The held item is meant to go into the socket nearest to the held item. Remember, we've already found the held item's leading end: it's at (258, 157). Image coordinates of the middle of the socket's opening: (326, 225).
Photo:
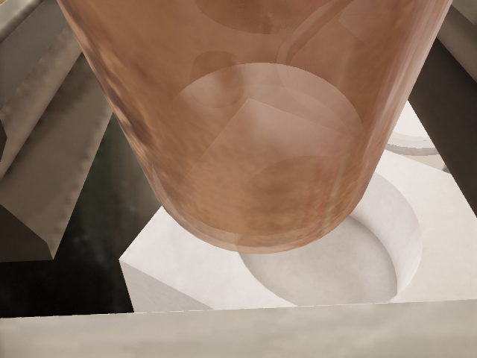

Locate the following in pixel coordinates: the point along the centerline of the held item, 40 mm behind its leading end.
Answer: (256, 22)
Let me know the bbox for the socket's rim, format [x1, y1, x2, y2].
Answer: [232, 155, 422, 312]
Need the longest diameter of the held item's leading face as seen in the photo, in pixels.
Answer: 215 px
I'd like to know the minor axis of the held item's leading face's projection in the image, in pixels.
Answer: 177 px
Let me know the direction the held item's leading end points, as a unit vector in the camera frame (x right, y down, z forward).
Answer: [0.05, 0.54, 0.84]
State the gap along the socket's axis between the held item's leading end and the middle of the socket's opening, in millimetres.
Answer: 36 mm
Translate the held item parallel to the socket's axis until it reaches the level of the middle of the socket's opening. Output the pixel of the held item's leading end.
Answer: (251, 241)
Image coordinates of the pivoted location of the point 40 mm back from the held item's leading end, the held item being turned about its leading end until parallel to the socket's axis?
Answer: (271, 4)
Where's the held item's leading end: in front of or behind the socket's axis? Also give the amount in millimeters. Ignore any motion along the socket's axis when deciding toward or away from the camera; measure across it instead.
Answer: In front, 11 mm
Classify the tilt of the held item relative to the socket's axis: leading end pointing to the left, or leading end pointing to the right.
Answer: Right
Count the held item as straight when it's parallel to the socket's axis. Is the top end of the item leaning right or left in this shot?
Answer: Left.
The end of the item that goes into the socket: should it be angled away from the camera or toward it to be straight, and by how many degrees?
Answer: Toward the camera, 8°
